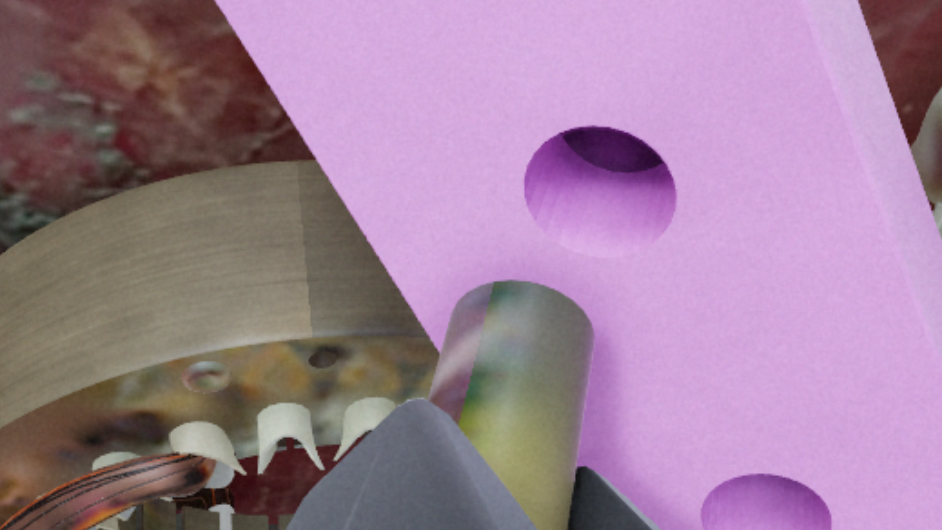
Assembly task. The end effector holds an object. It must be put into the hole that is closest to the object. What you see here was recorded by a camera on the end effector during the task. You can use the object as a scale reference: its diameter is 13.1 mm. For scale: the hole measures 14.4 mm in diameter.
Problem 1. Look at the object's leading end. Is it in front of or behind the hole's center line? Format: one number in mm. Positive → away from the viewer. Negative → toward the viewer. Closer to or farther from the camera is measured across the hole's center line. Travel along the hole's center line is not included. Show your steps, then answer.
Leading end at (522, 330), hole at (599, 194)
Gap along the axis ≈ 12.0 mm
Pushed straight in, it lands at (547, 255)
Its miss has a component of 73.2 px away from the viewer
Scale that way ≈ 8.56 px/mm
Offset = 73.2 / 8.56 = 8.6 mm
So: +8.6
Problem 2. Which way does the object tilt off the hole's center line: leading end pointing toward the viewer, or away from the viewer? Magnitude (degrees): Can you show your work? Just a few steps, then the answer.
Leading end at (522, 330)
10 mm back along its center line: (504, 418)
If it were straight, that would be at (498, 405)
The difference has a component of 12.2 px away from the viewer
At about 8.64 px/mm, that's 12.2 / 8.64 = 1.4 mm
Its rear end leans asin(1.4 / 10) = 8° that way, so its leading end points toward the viewer
So: 8° toward
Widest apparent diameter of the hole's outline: 154 px
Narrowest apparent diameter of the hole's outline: 129 px
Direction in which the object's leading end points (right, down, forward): [0.14, -0.69, 0.71]
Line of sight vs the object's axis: 49°
